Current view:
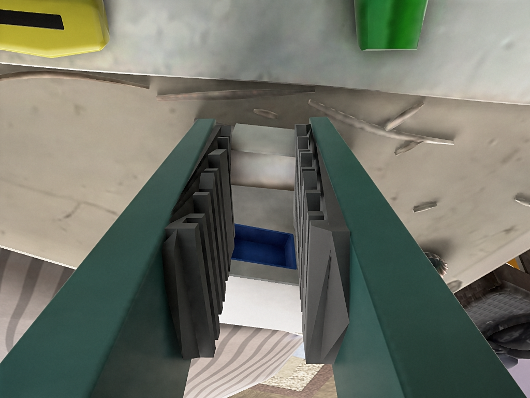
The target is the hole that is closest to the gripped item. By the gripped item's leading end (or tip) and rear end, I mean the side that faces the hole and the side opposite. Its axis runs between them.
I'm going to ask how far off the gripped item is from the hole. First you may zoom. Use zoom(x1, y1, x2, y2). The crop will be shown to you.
zoom(120, 90, 360, 330)
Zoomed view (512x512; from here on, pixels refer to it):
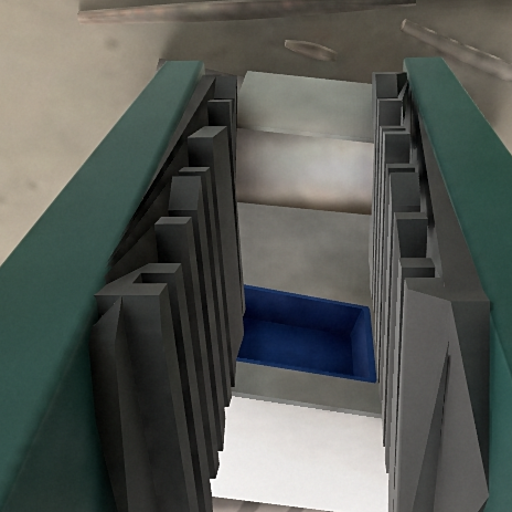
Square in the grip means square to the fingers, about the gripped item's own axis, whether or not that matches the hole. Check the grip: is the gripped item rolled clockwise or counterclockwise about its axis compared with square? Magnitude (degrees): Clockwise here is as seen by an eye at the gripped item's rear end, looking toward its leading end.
clockwise, 8°
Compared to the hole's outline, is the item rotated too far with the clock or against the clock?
with
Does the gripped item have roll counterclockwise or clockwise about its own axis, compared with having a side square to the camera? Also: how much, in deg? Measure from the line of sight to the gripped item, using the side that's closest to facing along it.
clockwise, 7°
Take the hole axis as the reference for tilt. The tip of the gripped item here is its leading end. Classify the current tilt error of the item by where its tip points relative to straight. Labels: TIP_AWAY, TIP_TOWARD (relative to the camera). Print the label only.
TIP_AWAY
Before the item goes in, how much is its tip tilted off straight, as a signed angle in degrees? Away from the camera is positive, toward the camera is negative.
+5°
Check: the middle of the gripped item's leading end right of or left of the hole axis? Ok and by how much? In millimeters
left, 5 mm
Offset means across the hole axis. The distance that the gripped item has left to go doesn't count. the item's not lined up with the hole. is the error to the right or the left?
to the left
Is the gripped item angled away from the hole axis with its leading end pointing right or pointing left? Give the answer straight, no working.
right
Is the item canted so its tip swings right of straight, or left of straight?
Right
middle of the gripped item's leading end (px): (311, 178)
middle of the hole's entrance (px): (297, 330)
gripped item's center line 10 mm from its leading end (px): (311, 104)
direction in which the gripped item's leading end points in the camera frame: [-0.01, 0.73, 0.68]
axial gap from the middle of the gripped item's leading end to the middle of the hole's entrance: 26 mm
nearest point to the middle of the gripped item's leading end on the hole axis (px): (353, 188)
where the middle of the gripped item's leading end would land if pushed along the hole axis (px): (261, 323)
